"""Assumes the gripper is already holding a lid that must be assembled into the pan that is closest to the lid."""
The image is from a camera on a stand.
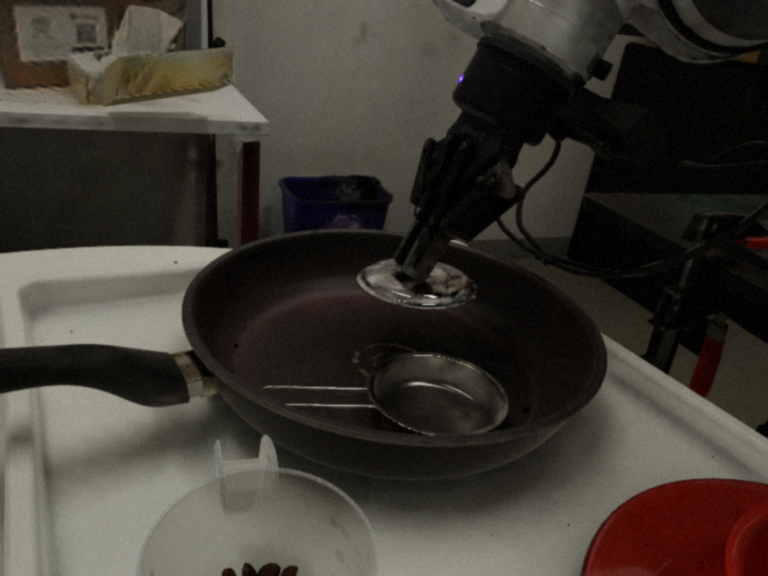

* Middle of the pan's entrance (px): (397, 303)
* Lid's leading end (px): (417, 283)
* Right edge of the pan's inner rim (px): (594, 333)
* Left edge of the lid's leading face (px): (357, 277)
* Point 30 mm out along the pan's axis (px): (402, 267)
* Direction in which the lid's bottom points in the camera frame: [-0.08, 0.92, 0.38]
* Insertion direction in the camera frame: [-0.12, 0.89, 0.44]
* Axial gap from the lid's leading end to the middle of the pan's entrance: 5 mm
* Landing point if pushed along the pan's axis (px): (416, 288)
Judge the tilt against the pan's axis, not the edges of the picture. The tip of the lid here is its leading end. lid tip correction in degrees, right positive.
-3
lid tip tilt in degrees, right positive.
3
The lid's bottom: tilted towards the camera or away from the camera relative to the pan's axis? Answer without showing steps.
Towards
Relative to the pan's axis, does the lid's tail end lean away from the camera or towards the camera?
Away
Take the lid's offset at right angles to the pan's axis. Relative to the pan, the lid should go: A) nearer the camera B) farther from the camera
A
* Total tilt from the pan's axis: 4 degrees
